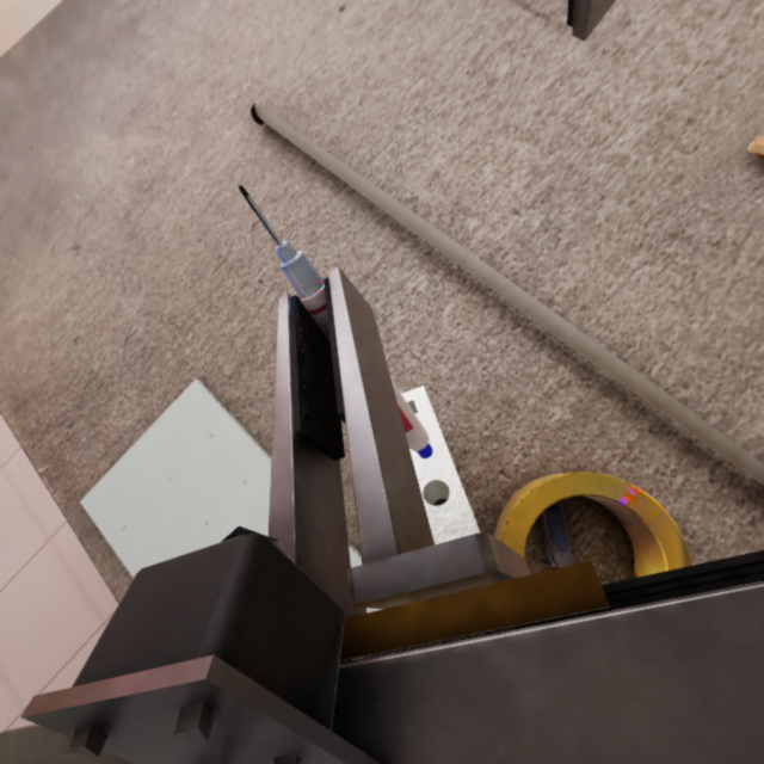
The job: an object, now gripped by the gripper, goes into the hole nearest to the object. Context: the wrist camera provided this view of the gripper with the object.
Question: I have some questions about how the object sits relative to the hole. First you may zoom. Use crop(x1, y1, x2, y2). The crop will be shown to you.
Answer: crop(370, 410, 500, 540)
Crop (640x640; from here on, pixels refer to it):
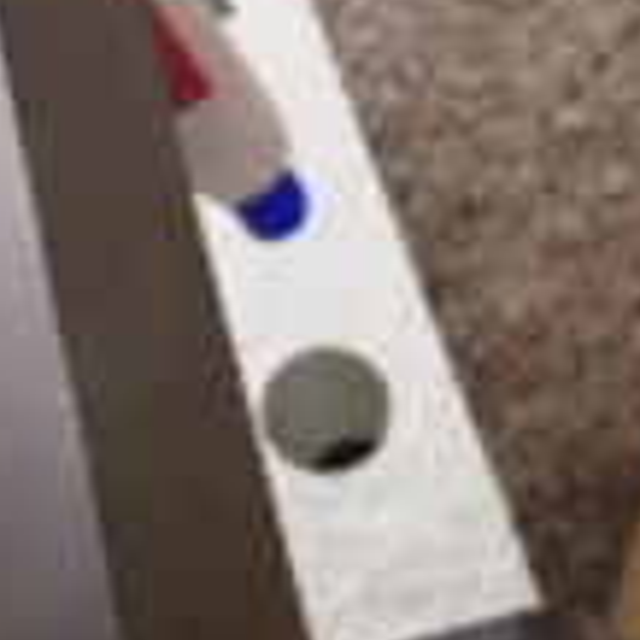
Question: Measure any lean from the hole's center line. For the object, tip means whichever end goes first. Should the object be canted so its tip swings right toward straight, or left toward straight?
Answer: Left
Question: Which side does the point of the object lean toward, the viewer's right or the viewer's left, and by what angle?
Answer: The viewer's right, 10°
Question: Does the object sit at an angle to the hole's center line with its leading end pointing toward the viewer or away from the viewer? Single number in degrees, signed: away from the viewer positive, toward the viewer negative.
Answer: -16
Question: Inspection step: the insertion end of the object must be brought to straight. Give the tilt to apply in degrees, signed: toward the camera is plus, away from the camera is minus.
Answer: -16°
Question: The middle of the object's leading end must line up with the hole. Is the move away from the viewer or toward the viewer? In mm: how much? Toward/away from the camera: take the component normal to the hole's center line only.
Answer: toward, 2 mm
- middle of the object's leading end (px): [280, 216]
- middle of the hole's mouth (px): [325, 409]
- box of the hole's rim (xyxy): [259, 346, 392, 474]
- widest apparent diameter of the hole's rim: 134 px
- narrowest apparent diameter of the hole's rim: 127 px
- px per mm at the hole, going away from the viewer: 9.1
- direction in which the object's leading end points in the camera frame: [0.47, 0.68, 0.56]
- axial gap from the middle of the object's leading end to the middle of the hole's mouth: 40 mm
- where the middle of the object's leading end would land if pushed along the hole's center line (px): [343, 386]
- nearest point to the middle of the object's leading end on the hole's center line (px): [258, 242]
